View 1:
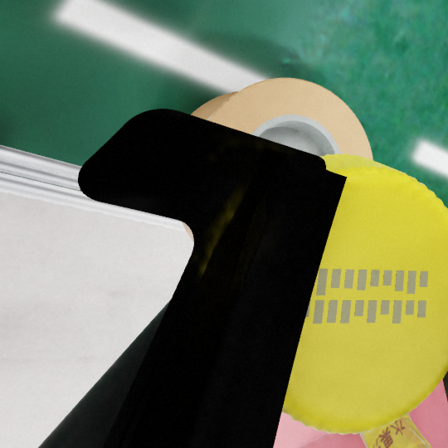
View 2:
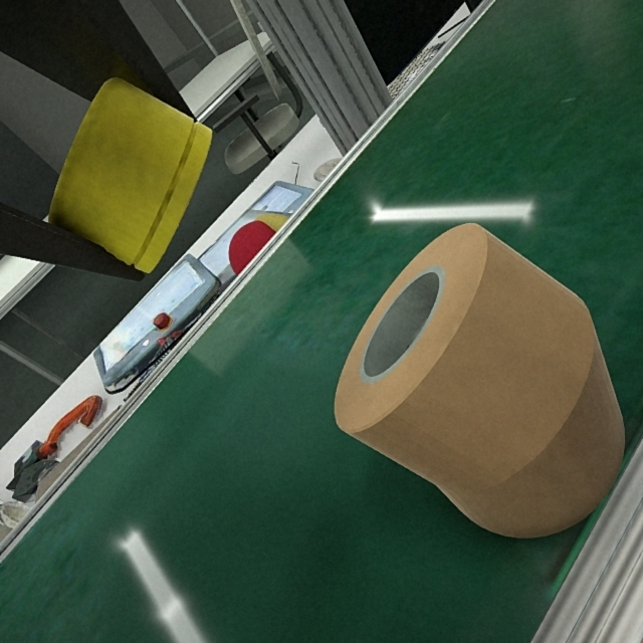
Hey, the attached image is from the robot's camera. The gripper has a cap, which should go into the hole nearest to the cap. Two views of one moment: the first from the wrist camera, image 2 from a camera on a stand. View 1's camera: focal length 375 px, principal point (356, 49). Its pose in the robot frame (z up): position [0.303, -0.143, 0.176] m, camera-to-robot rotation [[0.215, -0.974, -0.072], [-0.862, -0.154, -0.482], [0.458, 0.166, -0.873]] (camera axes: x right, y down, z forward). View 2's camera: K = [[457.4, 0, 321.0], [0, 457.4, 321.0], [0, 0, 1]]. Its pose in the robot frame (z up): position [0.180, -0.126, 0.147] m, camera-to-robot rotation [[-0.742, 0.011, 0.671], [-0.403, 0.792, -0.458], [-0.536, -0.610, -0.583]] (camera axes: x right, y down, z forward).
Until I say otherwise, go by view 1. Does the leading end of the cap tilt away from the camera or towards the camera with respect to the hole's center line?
Away
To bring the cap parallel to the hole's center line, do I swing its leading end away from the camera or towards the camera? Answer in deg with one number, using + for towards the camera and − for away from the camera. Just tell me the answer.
16
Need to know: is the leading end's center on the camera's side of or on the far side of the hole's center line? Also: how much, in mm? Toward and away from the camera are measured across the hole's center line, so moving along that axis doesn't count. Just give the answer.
Camera's side, 16.9 mm
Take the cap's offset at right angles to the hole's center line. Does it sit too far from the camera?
No.
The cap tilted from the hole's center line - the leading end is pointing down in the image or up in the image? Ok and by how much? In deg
Up, 11 deg
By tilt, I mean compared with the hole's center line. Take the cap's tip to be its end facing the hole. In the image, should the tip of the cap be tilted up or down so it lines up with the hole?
down
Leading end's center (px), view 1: (336, 246)
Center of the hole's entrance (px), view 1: (294, 170)
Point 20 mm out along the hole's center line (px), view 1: (318, 164)
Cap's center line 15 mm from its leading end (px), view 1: (359, 281)
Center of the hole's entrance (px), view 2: (399, 323)
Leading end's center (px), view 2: (178, 202)
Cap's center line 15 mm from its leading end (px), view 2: (103, 165)
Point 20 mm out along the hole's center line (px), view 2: (339, 285)
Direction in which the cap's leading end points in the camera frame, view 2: [0.82, 0.35, 0.45]
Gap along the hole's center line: 61.4 mm
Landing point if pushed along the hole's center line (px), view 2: (417, 355)
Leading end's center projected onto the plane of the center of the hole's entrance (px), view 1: (243, 232)
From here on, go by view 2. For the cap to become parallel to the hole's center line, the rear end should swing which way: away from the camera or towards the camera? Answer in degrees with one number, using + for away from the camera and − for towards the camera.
18
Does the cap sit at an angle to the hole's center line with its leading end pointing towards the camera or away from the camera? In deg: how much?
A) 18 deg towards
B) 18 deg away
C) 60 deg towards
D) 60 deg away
B
